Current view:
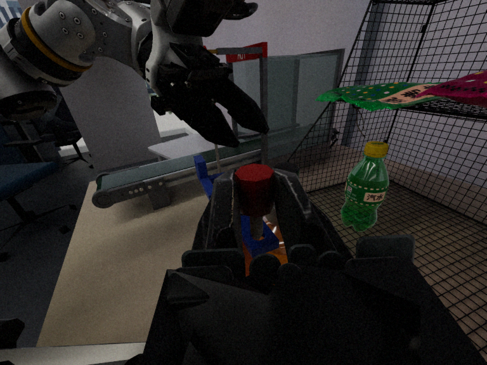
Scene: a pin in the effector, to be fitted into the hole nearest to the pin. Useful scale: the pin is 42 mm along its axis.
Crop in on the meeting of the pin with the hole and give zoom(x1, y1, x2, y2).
zoom(210, 180, 310, 280)
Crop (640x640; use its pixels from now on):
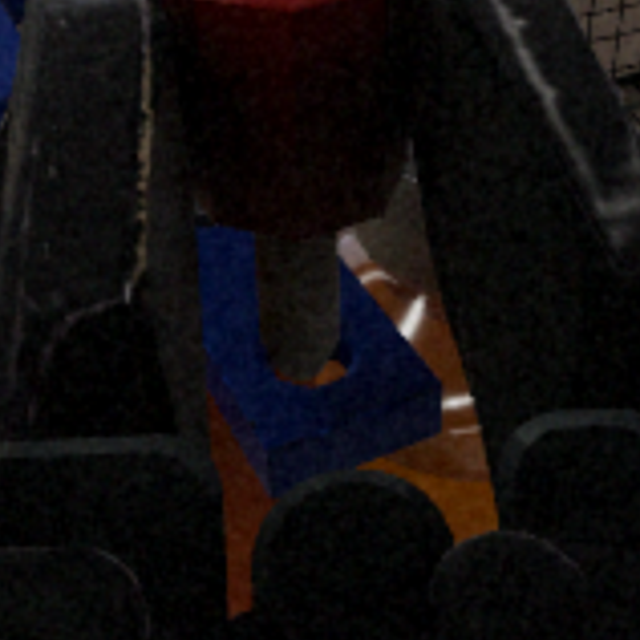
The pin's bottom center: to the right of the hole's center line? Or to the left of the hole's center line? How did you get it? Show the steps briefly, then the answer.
Bottom at x=300, y=364, hole at x=309, y=346
Gap along the axis ≈ 5.1 mm
Pushed straight in, it lands at x=302, y=406
Its miss has a component of 8.9 px left
Scale that way ≈ 10.67 px/mm
Offset = 8.9 / 10.67 = 0.8 mm
Final answer: left
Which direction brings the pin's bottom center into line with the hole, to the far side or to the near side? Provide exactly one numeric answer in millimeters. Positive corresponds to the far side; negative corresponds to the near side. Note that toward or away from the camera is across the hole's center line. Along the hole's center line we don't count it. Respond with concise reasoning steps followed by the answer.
Bottom at x=300, y=364, hole at x=309, y=346
Gap along the axis ≈ 5.1 mm
Pushed straight in, it lands at x=302, y=406
Its miss has a component of 59.5 px to the near side
Scale that way ≈ 7.9 px/mm
Offset = 59.5 / 7.9 = 7.5 mm
Final answer: 7.5
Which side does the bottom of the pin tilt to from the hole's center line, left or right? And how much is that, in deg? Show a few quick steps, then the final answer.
Bottom at x=300, y=364
30 mm back along its center line: x=290, y=83
If it were straight, that would be at x=289, y=81
The difference has a component of 1.0 px right
At about 12.92 px/mm, that's 1.0 / 12.92 = 0.1 mm
Its tail end leans asin(0.1 / 30) = 0° that way
Final answer: 0 degrees
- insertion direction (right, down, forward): [0.06, 0.87, 0.49]
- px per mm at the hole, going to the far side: 7.5
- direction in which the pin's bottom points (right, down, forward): [0.06, 0.86, 0.50]
